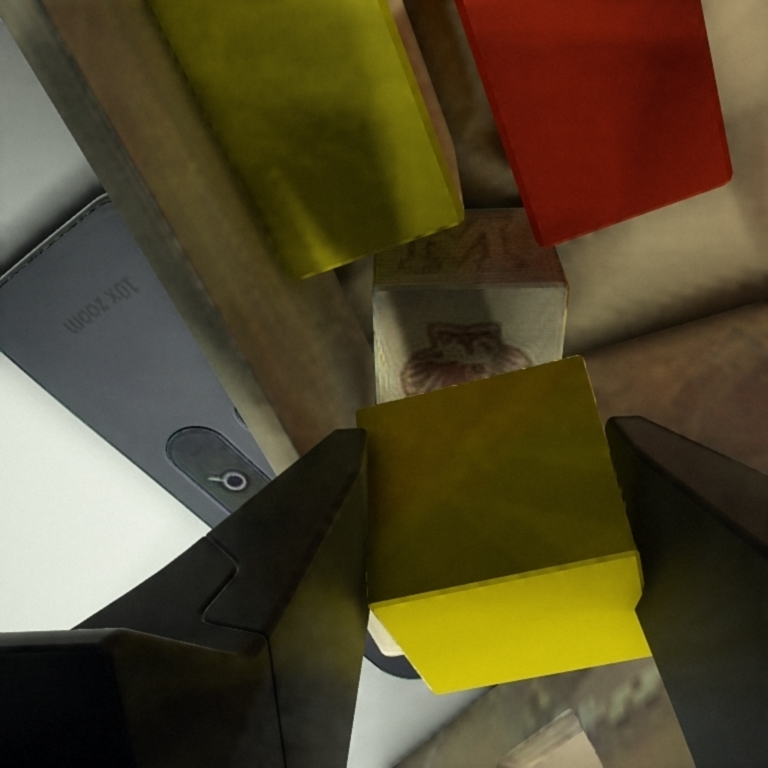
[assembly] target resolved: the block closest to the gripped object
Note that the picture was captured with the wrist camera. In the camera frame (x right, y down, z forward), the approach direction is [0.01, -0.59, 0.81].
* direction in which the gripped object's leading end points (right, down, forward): [-0.07, -0.77, 0.63]
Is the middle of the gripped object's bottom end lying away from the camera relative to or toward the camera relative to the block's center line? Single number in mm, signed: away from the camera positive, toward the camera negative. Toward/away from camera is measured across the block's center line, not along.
-3
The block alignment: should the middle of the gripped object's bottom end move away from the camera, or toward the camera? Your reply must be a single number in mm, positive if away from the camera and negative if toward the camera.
3
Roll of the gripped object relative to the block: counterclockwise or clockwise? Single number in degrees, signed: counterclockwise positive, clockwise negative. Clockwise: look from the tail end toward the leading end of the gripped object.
16
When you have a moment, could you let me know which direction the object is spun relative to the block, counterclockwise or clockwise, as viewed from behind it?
Counterclockwise
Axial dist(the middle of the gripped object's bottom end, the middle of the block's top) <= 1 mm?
no
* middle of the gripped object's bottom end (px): (488, 443)
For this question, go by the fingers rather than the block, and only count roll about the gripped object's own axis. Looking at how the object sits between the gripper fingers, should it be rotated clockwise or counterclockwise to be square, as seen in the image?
Clockwise
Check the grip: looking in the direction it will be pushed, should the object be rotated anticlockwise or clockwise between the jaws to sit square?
It should be rotated clockwise between the jaws.
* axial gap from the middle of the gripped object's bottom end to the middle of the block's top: 22 mm
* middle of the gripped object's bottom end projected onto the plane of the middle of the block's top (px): (475, 352)
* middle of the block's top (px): (468, 366)
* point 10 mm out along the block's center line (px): (473, 404)
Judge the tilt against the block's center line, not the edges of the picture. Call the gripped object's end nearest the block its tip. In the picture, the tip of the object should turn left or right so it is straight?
right
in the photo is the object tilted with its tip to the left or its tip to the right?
left
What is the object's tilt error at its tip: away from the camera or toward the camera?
The tip is off by 15° toward the camera.
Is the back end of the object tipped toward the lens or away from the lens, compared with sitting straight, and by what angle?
Away from the lens, 15°
